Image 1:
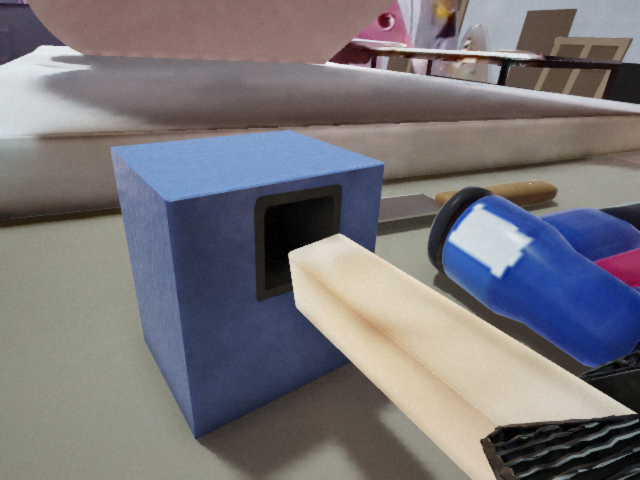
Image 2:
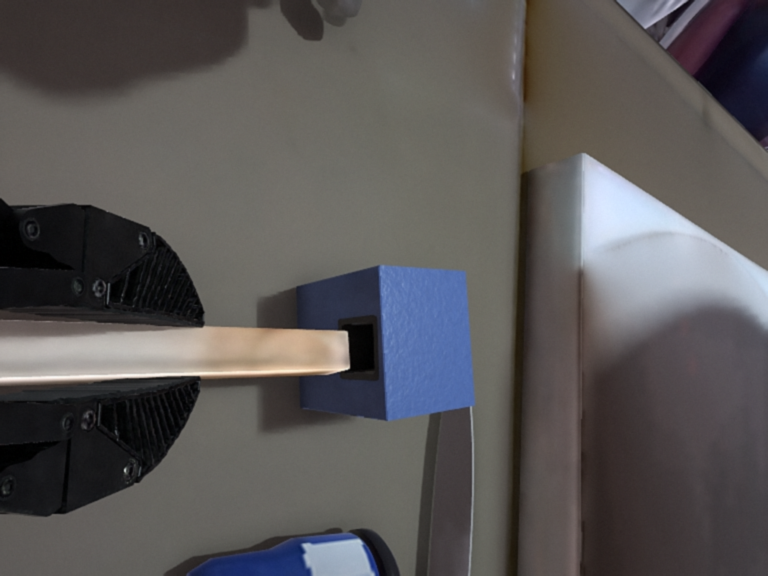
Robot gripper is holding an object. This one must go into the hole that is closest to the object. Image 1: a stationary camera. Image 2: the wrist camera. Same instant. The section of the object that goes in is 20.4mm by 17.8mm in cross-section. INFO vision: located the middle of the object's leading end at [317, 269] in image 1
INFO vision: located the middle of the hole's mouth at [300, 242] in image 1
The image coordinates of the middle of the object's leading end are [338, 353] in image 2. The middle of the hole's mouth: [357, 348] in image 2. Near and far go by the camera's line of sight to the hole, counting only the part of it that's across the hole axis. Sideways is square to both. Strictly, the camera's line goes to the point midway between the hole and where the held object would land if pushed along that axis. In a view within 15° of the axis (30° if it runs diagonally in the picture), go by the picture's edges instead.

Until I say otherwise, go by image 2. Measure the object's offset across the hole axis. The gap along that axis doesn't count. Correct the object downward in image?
No
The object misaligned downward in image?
Yes
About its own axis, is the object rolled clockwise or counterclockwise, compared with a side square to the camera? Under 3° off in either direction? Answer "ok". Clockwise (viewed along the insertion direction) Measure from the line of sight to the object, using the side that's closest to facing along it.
counterclockwise
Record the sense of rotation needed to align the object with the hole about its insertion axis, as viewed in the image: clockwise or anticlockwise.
clockwise
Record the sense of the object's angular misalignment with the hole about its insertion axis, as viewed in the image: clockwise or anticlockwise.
anticlockwise
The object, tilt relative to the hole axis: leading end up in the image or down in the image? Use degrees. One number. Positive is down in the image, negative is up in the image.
3
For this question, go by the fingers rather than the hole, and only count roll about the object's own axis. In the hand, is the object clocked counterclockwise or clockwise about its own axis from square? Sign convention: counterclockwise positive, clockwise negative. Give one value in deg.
10
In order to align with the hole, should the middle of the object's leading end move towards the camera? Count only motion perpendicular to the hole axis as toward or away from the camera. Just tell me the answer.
yes
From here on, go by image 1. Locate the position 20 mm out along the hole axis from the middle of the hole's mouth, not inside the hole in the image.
[343, 271]
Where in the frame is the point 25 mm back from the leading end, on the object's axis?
[372, 314]
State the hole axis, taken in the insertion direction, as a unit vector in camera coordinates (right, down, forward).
[-0.59, -0.37, 0.72]
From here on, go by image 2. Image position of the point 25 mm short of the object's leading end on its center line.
[290, 352]
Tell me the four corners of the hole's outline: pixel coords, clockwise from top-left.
[341, 324], [372, 321], [375, 374], [343, 373]
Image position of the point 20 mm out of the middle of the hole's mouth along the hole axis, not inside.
[320, 350]
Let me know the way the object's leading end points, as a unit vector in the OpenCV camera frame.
[0.79, 0.08, 0.61]
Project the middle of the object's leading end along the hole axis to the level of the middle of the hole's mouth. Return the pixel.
[349, 352]
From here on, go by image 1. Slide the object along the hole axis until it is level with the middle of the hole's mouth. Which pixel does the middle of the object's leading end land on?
[304, 260]
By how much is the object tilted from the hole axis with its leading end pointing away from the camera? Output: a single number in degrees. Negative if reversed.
2
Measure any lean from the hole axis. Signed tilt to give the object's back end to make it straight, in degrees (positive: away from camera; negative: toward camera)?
+2°
